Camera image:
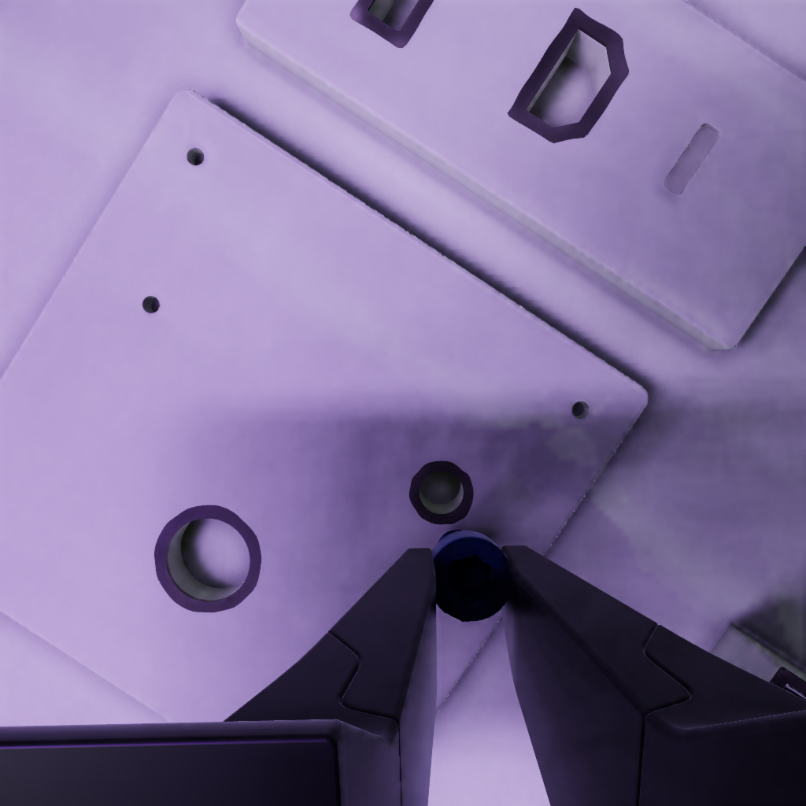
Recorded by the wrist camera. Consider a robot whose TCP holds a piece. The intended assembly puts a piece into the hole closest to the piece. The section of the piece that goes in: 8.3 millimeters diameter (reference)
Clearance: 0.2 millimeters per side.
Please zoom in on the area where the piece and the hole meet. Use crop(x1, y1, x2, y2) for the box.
crop(330, 430, 560, 660)
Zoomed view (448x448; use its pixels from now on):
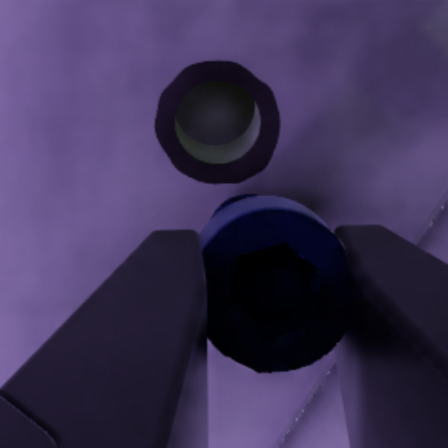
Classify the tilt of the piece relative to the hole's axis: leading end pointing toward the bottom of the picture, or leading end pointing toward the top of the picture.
down
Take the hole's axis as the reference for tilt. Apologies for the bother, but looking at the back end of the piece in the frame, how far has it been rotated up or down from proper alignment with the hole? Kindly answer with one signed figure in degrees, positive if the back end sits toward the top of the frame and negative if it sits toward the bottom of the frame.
+7°
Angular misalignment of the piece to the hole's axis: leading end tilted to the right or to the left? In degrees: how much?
left, 1°
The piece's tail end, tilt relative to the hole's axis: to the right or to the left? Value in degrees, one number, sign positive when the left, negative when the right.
-1
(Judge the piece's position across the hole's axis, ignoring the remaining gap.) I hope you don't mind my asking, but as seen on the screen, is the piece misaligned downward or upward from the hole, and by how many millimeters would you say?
Downward, 11.1 mm
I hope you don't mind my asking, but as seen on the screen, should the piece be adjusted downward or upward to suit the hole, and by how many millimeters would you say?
Upward, 11.1 mm
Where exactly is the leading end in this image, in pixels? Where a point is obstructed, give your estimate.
(247, 234)
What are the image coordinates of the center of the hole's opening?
(217, 123)
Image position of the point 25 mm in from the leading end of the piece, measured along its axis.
(271, 282)
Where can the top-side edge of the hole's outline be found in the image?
(217, 80)
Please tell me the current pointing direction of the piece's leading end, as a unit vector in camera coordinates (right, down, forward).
[0.01, 0.07, 1.00]
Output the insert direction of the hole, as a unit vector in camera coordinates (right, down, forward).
[0.02, -0.05, 1.00]
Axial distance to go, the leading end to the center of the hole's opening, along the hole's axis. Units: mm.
Unclear when looking along the axis: probably 0 to 10 mm. A look from the side would help.
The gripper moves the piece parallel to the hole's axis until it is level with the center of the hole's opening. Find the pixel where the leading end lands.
(246, 229)
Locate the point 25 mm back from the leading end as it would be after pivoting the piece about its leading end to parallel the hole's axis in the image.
(266, 322)
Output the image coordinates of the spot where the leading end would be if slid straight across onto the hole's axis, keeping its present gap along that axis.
(218, 126)
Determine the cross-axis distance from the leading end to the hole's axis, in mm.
11.4 mm
